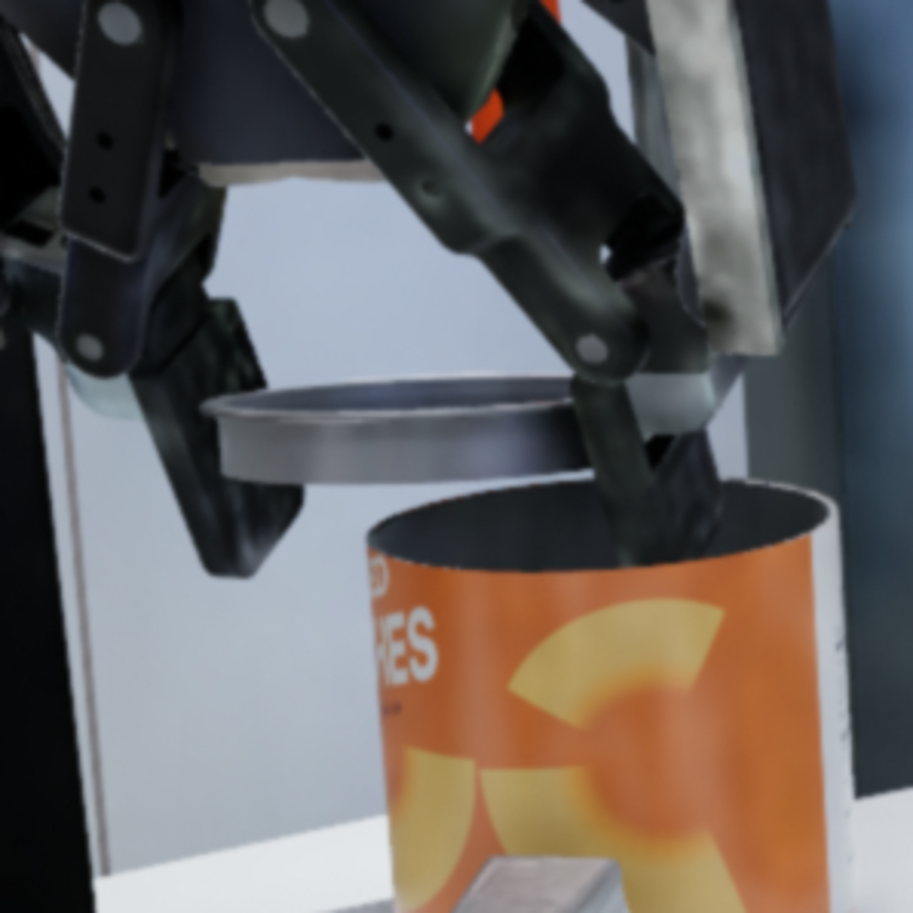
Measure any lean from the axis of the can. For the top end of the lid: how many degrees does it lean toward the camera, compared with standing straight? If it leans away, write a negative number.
-4°
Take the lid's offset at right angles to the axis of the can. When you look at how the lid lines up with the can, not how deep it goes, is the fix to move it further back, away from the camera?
No
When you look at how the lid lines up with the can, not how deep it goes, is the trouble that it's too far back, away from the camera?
Yes
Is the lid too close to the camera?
No.
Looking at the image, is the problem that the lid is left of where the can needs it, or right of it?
It's left of it.
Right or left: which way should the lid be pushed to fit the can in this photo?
It should be pushed to the right.
